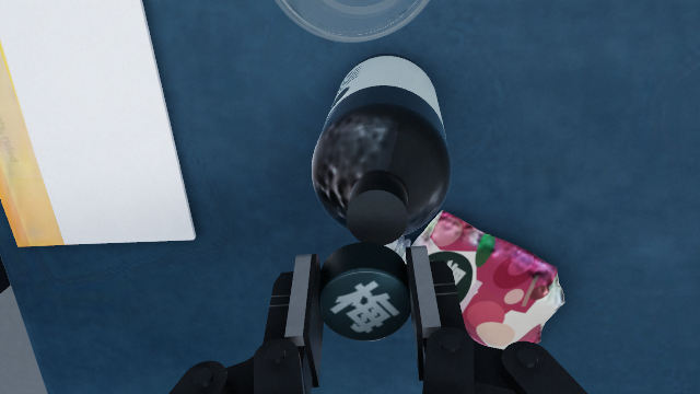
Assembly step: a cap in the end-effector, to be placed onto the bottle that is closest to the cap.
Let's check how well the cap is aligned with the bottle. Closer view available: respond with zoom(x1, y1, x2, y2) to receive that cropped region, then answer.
zoom(270, 150, 470, 350)
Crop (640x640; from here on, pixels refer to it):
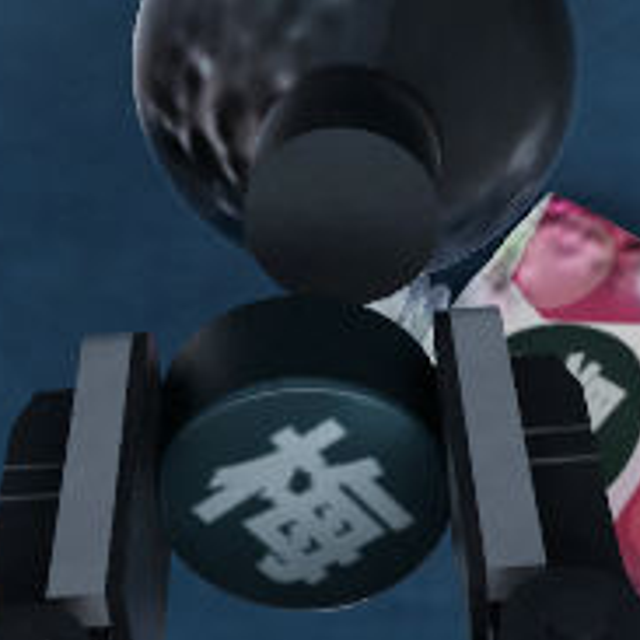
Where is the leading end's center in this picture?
(301, 409)
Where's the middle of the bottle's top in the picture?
(341, 219)
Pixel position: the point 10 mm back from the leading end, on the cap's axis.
(302, 471)
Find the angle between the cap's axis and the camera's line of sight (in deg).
38
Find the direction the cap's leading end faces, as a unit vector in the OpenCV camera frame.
[0.01, -0.50, 0.86]
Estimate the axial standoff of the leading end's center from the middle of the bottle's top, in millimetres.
35.1
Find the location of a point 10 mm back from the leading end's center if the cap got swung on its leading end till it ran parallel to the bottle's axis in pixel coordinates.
(295, 461)
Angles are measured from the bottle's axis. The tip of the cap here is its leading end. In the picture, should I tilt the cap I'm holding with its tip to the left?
No
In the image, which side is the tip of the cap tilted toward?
Left
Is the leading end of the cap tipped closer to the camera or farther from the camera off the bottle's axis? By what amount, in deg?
6° closer
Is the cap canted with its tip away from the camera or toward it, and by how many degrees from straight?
Tip toward the camera, 6°
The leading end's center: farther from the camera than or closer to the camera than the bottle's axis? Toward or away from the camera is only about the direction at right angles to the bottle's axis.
Farther
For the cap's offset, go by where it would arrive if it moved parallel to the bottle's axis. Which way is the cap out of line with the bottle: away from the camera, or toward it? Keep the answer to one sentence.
It is out of line away from the camera.
